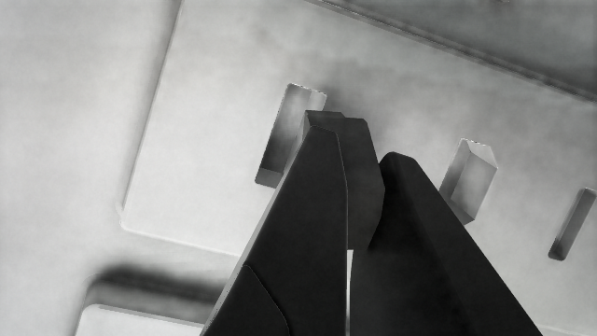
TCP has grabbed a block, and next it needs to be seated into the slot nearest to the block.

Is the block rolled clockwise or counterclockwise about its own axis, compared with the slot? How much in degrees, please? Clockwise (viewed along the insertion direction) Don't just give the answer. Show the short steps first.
Across its leading end, its midline runs from (300, 159) to (335, 161)
Matched to the slot, that would run from (301, 155) to (334, 165)
So it's rolled about 14° counterclockwise
Answer: 14° counterclockwise
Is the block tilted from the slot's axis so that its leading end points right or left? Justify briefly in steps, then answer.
Leading end at (317, 160)
20 mm back along its center line: (341, 202)
If it were straight, that would be at (346, 201)
The difference has a component of 5.6 px left
At about 6.5 px/mm, that's 5.6 / 6.5 = 0.9 mm
Its rear end leans asin(0.9 / 20) = 3° that way, so its leading end points right
Answer: Right
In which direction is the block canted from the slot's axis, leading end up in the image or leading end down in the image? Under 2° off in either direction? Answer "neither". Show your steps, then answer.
Leading end at (317, 160)
20 mm back along its center line: (341, 202)
If it were straight, that would be at (346, 201)
The difference has a component of 0.6 px down in the image
At about 6.21 px/mm, that's 0.6 / 6.21 = 0.1 mm
Its rear end leans asin(0.1 / 20) = 0° that way
Answer: neither
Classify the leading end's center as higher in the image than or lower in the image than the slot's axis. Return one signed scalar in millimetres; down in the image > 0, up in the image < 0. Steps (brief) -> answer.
Leading end at (317, 160), slot at (290, 139)
Gap along the axis ≈ 3.0 mm
Pushed straight in, it lands at (314, 155)
Its miss has a component of 17.8 px down in the image
Scale that way ≈ 5.22 px/mm
Offset = 17.8 / 5.22 = 3.4 mm
Answer: +3.4
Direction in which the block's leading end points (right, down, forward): [-0.14, -0.33, 0.93]
